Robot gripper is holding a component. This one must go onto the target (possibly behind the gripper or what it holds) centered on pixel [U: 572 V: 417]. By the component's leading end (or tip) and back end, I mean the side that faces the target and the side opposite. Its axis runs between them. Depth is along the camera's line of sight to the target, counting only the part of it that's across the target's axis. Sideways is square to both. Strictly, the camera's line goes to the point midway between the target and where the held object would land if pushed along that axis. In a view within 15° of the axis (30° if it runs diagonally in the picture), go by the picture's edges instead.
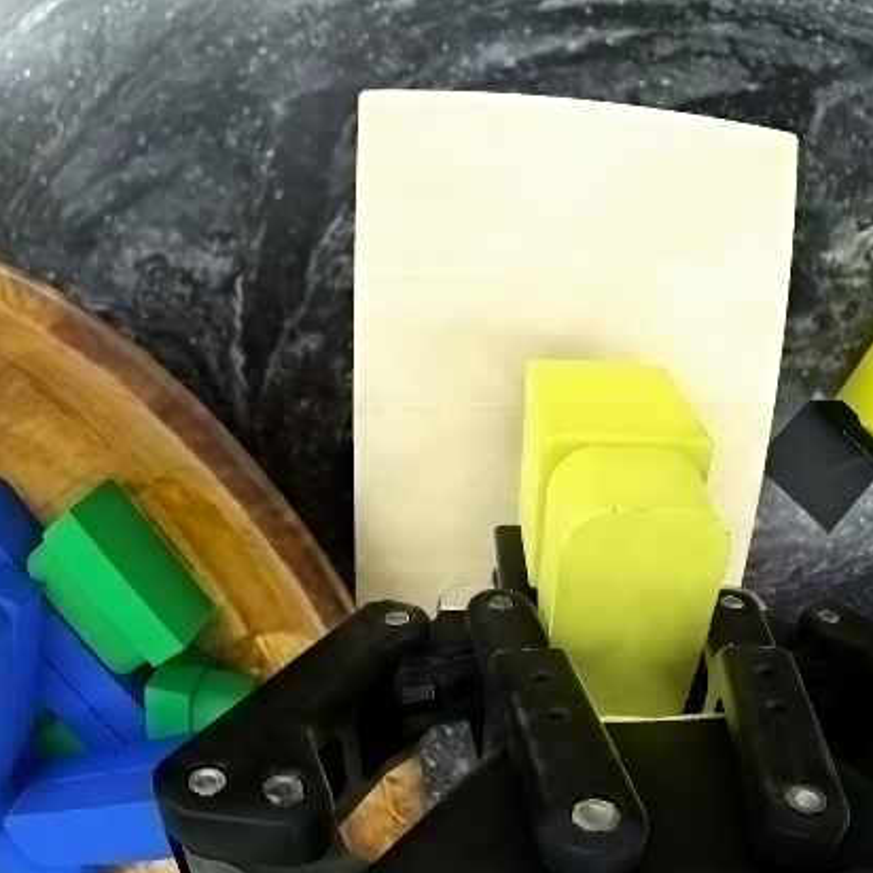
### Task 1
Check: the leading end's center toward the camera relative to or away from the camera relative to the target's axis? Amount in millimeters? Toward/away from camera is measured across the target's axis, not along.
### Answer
Away, 26.9 mm
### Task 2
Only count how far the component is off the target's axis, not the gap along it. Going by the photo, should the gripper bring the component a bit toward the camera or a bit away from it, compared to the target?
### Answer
A bit toward the camera, 26.9 mm.
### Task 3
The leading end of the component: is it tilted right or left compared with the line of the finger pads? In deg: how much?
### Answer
0 deg
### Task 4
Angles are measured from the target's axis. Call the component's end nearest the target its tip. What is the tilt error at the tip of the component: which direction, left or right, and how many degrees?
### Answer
Right, 6°
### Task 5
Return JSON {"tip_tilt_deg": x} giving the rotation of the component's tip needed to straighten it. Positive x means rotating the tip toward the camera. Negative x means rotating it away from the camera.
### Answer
{"tip_tilt_deg": -9}
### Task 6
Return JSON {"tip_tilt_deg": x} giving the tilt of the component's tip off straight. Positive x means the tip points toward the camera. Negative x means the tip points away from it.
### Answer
{"tip_tilt_deg": 9}
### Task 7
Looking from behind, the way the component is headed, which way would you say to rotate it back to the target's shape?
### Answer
Clockwise.
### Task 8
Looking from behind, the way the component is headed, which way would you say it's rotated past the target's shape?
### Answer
Counterclockwise.
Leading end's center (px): (579, 540)
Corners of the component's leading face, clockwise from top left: (527, 358), (666, 364), (612, 673), (507, 673)
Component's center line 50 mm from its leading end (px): (607, 683)
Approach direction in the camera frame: [0.04, -0.35, 0.93]
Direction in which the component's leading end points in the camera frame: [0.05, -0.52, 0.85]
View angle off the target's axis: 16 deg
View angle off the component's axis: 35 deg
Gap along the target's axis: 10.4 mm
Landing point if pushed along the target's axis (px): (573, 524)
